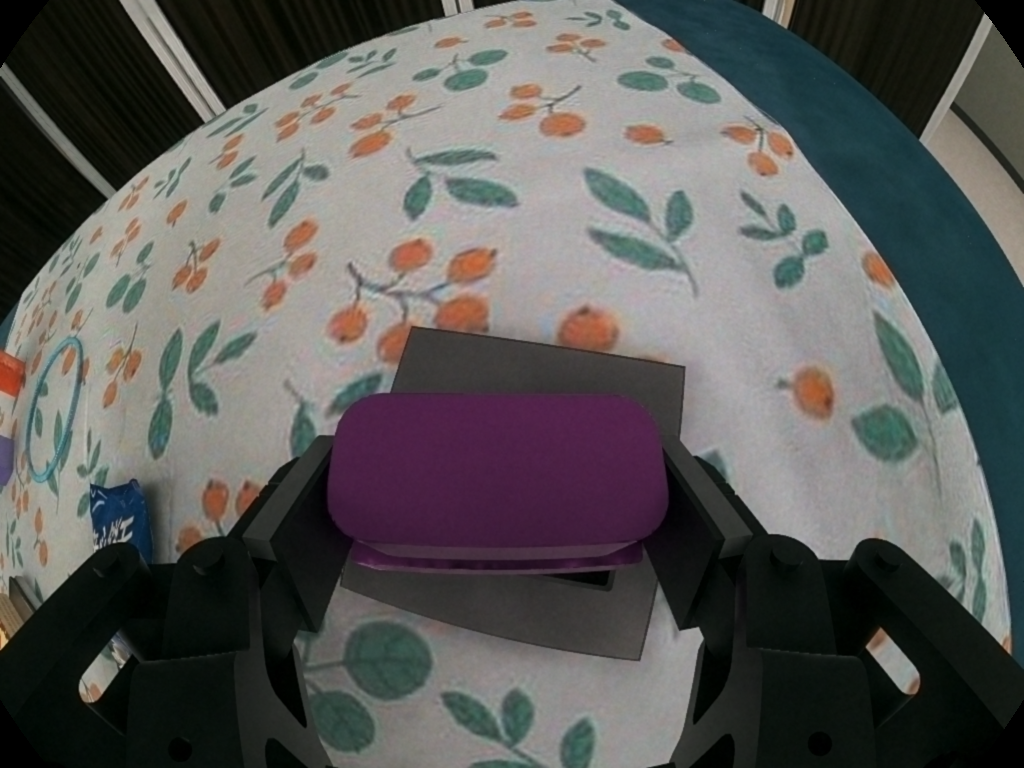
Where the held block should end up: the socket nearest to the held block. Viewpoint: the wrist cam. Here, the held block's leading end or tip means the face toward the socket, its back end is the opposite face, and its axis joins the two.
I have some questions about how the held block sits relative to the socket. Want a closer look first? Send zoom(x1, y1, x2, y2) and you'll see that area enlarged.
zoom(230, 288, 710, 768)
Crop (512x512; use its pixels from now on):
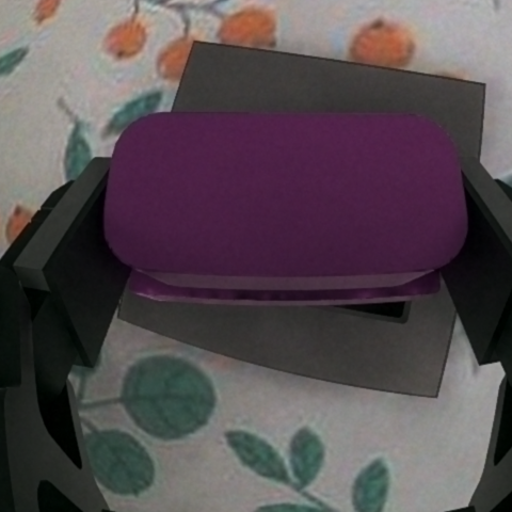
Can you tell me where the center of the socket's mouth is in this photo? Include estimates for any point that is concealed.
(297, 239)
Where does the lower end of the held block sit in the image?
(284, 241)
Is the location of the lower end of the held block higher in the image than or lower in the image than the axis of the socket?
lower
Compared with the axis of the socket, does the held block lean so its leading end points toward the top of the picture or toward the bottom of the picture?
down
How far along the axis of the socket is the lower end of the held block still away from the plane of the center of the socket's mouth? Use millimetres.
Unclear when looking along the axis: about 2 to 15 mm. A side view would help.
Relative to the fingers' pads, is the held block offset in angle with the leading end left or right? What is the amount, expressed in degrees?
1° left
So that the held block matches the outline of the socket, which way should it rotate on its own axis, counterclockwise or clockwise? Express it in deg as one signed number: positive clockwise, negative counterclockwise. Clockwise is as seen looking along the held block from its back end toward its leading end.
13
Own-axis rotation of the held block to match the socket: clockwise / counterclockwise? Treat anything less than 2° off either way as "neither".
clockwise
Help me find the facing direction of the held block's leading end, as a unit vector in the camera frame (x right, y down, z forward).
[-0.04, 0.49, 0.87]
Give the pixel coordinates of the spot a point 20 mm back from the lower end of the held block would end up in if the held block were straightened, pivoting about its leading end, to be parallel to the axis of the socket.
(269, 236)
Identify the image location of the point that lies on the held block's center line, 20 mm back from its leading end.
(284, 221)
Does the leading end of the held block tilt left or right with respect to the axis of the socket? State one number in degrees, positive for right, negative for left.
-9
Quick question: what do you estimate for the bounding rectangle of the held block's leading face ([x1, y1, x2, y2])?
[153, 177, 415, 299]
